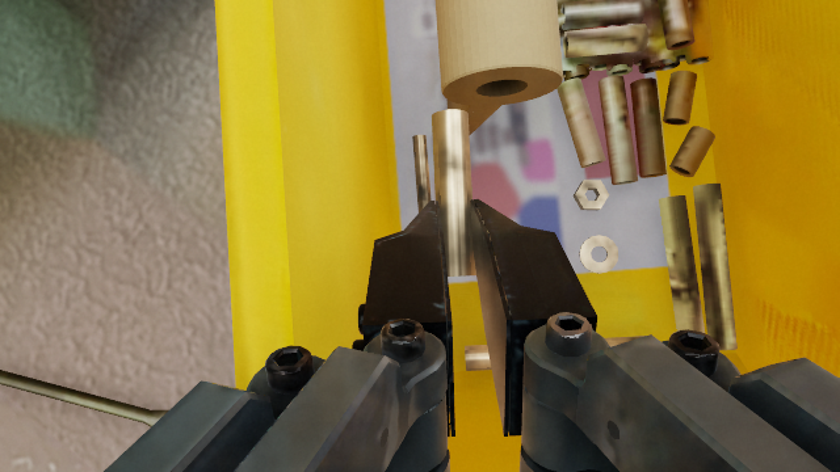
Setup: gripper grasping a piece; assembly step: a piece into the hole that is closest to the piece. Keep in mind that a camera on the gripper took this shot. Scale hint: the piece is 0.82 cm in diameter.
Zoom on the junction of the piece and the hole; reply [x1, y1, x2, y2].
[310, 0, 600, 290]
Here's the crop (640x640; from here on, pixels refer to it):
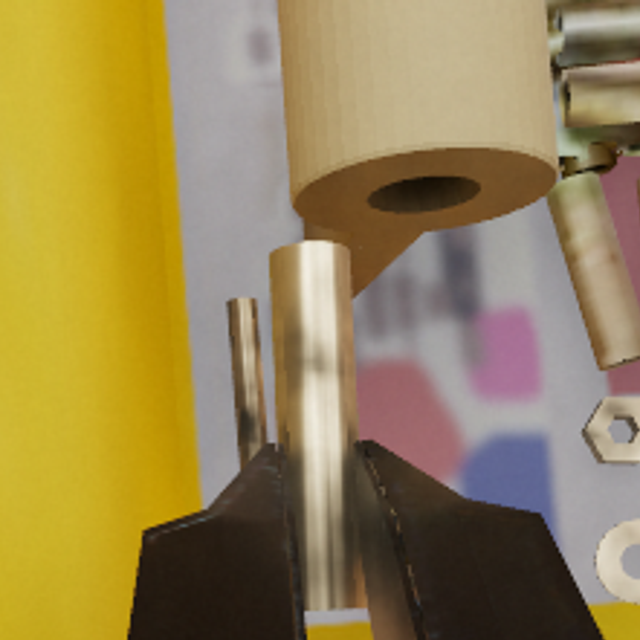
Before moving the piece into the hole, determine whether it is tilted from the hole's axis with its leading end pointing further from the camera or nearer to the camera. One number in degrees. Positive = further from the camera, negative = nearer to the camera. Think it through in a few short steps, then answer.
If it were straight, the piece would be seen about 74° from end-on
It's seen about 74° from end-on
Its back end leans 74 - 74 = 0°
Answer: 0
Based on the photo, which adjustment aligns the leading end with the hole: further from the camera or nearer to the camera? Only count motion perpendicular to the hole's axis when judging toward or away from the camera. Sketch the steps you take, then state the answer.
Leading end at (309, 253), hole at (423, 195)
Gap along the axis ≈ 10.1 mm
Pushed straight in, it lands at (302, 158)
Its miss has a component of 48.9 px nearer to the camera
Scale that way ≈ 3.0 px/mm
Offset = 48.9 / 3.0 = 16.3 mm
Answer: Further
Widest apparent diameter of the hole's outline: 115 px
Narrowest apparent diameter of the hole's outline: 35 px
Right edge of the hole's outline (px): (481, 189)
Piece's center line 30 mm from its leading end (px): (322, 541)
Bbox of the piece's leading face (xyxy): [268, 241, 349, 264]
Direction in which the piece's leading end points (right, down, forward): [-0.04, -1.00, 0.08]
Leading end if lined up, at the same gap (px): (430, 281)
